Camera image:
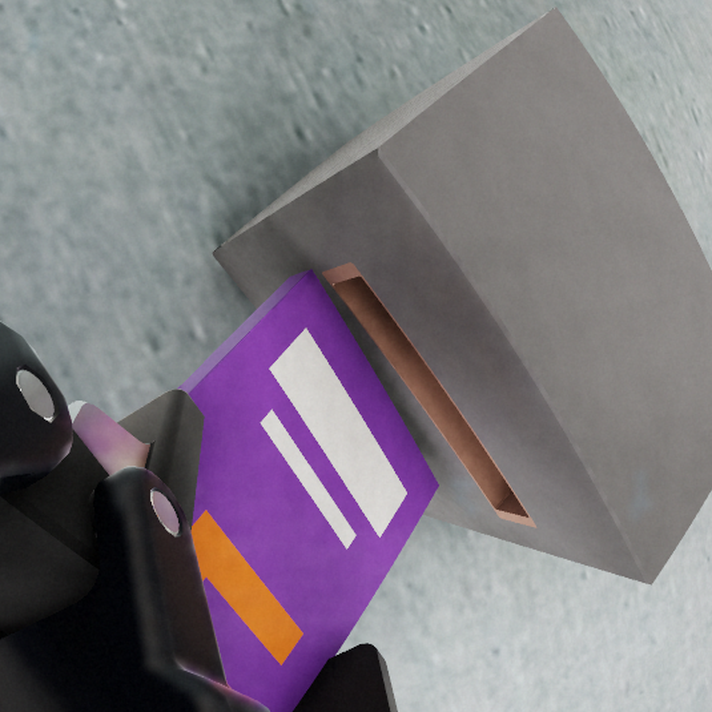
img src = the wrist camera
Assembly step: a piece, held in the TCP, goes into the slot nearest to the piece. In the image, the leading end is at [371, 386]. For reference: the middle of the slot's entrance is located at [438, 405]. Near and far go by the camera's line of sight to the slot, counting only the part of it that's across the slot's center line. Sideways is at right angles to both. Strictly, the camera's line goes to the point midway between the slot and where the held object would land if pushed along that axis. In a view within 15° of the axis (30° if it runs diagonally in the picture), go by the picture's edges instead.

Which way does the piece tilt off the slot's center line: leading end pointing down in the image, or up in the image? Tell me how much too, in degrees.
up, 7 degrees

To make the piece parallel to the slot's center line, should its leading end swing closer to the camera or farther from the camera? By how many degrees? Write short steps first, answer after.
If it were straight, the piece would be seen about 69° from end-on
It's seen about 49° from end-on
Its rear end leans 69 - 49 = 20° closer to the camera, so its leading end points farther from the camera
Answer: closer, 20 degrees

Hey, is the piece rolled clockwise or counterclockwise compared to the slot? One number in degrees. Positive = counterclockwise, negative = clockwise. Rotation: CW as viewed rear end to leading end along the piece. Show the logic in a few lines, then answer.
Across its leading end, its midline runs from [300, 272] to [428, 485]
Matched to the slot, that would run from [288, 277] to [441, 484]
So it's rolled about 7° clockwise
Answer: -7

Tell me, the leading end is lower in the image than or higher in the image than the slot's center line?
higher

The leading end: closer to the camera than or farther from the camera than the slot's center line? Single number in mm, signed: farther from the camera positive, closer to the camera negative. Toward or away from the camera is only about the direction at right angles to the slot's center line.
9.4

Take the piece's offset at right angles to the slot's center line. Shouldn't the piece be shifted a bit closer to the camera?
Yes

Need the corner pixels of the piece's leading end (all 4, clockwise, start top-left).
[289, 276], [312, 268], [440, 485], [417, 486]

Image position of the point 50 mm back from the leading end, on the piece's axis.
[249, 548]

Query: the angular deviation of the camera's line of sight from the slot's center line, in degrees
66 degrees

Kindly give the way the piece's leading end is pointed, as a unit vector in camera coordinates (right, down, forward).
[0.58, -0.62, 0.53]

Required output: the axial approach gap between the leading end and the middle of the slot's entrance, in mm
4.1 mm

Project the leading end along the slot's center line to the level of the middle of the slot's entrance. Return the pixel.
[382, 374]
